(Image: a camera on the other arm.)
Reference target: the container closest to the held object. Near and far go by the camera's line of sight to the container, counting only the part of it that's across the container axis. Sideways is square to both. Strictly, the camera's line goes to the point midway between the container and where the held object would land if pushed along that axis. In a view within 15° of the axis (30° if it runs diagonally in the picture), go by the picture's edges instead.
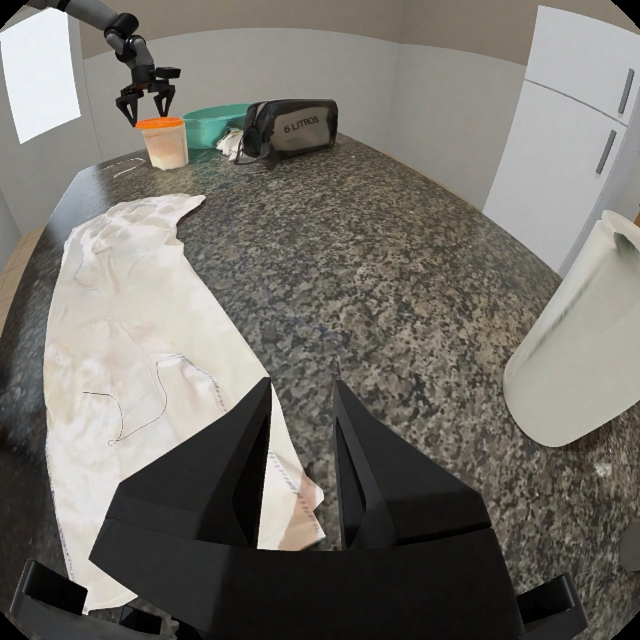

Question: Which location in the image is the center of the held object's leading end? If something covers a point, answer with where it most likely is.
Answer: (159, 124)
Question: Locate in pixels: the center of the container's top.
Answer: (163, 127)
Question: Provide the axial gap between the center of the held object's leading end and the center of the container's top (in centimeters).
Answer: 1.06 cm
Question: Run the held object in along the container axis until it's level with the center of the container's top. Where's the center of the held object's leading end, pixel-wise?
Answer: (159, 129)
